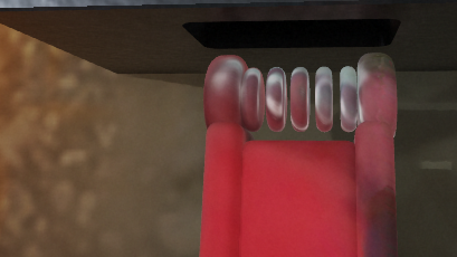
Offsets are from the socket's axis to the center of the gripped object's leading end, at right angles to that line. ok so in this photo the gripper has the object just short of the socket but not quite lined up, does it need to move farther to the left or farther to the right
farther to the left

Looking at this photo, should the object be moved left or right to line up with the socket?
It should be moved left.

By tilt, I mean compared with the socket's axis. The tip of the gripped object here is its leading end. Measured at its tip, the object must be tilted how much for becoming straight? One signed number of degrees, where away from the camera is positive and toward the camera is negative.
-4°

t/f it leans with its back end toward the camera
true

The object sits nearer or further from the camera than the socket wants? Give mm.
Further, 8 mm.

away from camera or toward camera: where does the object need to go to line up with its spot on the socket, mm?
toward camera, 8 mm
